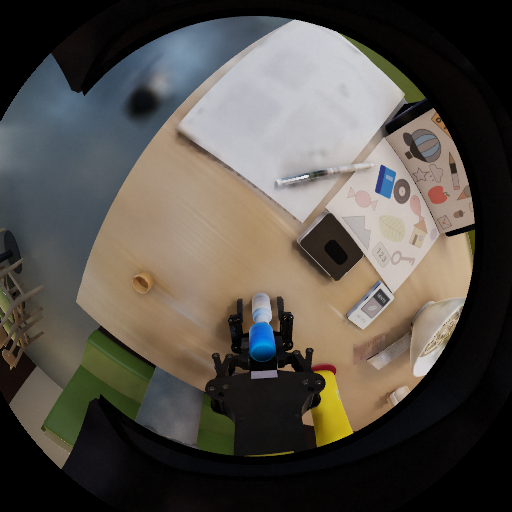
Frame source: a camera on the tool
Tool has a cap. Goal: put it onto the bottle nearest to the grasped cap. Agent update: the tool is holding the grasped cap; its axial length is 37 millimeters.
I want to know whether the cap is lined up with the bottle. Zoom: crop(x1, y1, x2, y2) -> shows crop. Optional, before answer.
crop(210, 270, 310, 370)
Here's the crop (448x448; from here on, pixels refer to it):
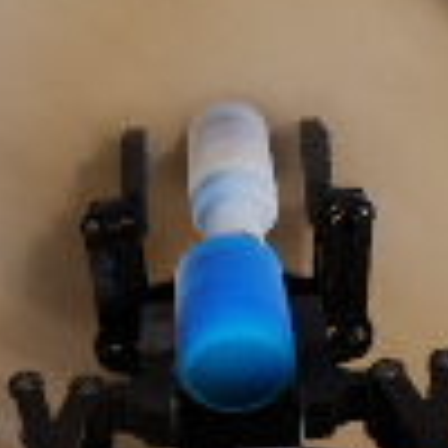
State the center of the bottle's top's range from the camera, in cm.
25.7 cm
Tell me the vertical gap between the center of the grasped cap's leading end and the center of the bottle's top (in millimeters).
29.6 mm
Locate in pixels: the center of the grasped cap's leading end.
(228, 277)
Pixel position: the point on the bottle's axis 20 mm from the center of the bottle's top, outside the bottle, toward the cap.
(241, 296)
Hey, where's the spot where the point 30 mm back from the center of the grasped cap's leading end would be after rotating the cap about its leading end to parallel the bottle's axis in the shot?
(234, 366)
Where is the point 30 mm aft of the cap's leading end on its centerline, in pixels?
(234, 352)
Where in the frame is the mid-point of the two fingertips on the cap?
(232, 333)
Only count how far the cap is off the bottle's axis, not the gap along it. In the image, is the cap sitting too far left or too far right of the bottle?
Left
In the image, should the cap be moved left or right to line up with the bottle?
Right
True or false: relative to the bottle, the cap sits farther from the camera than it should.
False
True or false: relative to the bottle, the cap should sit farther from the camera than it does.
True
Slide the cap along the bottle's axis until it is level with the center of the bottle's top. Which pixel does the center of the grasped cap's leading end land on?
(223, 205)
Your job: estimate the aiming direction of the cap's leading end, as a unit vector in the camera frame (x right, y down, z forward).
[-0.02, -0.21, 0.98]
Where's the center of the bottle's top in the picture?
(237, 248)
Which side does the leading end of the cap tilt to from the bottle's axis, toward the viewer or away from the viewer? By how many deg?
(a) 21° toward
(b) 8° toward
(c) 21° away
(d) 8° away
d
